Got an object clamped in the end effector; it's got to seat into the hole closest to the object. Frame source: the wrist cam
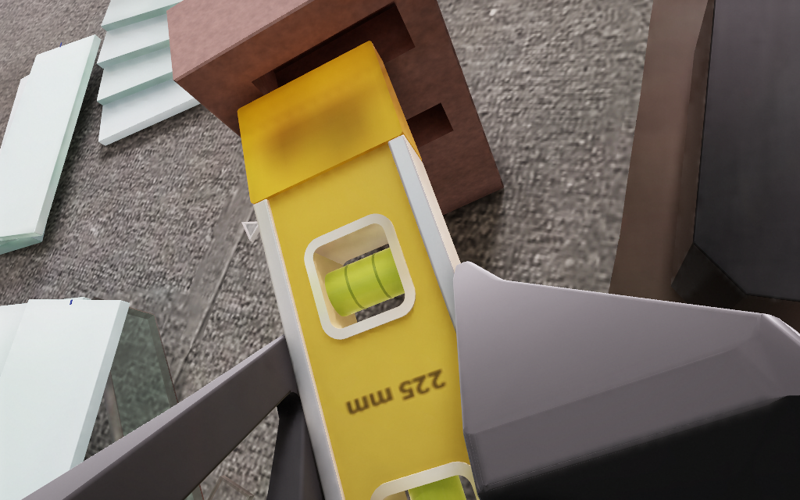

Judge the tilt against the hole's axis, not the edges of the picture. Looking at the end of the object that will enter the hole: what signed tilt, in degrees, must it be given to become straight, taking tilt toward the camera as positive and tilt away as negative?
-9°
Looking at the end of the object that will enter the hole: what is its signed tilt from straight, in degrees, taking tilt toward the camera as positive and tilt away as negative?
9°
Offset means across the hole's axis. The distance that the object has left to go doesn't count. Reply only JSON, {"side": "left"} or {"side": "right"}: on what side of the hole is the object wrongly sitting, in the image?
{"side": "left"}
